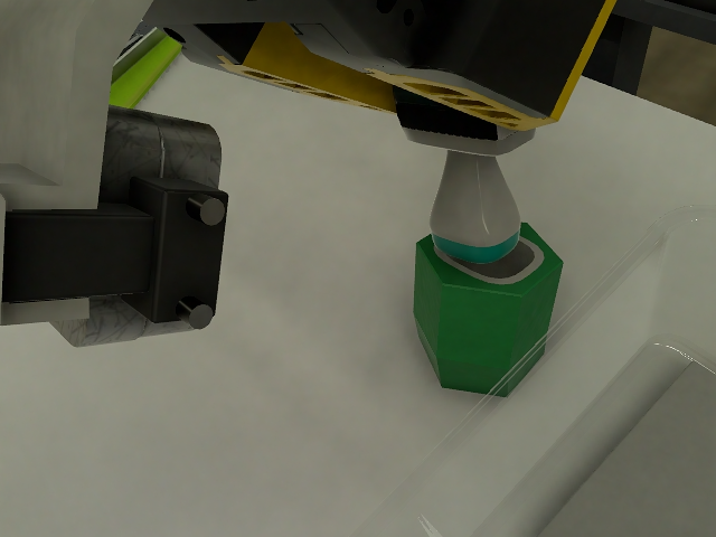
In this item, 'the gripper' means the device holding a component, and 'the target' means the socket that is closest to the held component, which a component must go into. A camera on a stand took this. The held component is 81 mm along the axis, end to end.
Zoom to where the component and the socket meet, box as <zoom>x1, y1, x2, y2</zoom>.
<zoom>320, 60, 610, 350</zoom>
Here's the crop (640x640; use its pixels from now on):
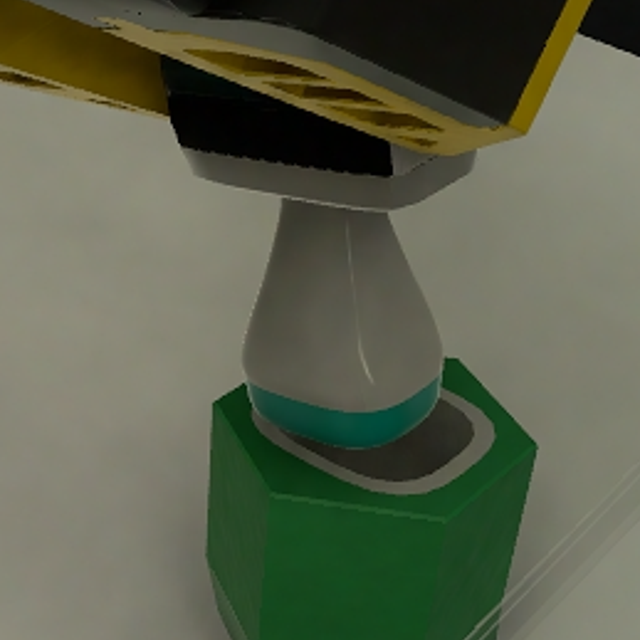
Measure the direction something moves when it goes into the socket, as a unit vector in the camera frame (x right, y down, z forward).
[0.03, 0.80, 0.60]
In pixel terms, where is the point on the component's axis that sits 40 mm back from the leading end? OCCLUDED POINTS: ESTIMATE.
[328, 161]
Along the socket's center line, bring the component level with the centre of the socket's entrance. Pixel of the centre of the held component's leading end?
[342, 431]
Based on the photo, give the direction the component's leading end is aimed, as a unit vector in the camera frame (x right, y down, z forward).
[0.15, 0.85, 0.50]
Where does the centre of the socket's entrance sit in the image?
[371, 420]
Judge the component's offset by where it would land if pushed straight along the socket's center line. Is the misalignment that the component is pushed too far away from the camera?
No
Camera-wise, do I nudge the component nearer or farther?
farther
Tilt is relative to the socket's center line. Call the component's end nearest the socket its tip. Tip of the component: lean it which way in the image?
Left
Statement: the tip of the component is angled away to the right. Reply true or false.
true
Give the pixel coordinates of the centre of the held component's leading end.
[344, 419]
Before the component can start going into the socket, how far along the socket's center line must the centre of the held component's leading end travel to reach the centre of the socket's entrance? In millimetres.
2.2 mm
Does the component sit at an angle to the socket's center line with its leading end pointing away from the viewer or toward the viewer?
toward
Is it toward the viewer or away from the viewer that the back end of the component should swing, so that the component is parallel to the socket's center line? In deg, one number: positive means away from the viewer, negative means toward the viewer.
-5.0
